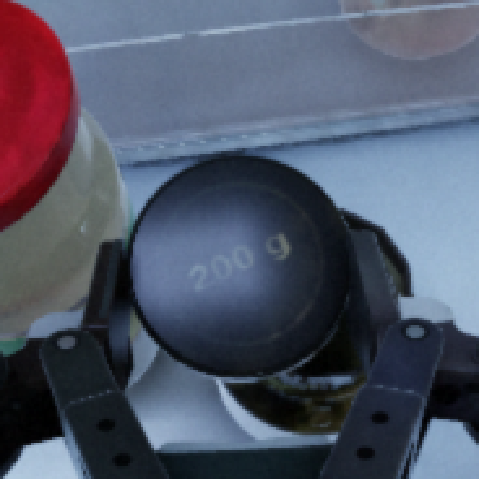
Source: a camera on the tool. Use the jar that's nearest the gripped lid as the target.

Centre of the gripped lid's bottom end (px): (240, 271)
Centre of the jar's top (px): (322, 289)
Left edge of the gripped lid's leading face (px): (131, 264)
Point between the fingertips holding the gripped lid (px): (239, 255)
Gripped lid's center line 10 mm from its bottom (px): (239, 264)
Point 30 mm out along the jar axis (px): (330, 248)
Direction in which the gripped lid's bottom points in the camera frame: [-0.02, 0.37, 0.93]
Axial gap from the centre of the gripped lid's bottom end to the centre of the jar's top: 15 mm
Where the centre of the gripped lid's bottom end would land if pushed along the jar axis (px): (242, 290)
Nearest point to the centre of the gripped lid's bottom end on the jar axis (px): (326, 270)

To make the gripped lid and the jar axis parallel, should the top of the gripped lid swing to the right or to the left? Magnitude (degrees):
0.7 degrees left

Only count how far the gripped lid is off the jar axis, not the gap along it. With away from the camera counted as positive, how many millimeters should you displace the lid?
2 mm

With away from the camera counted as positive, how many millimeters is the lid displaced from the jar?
-2 mm

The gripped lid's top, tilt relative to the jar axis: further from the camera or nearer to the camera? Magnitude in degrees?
9.9 degrees nearer

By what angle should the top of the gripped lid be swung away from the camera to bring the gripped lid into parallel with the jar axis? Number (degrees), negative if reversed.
9.9
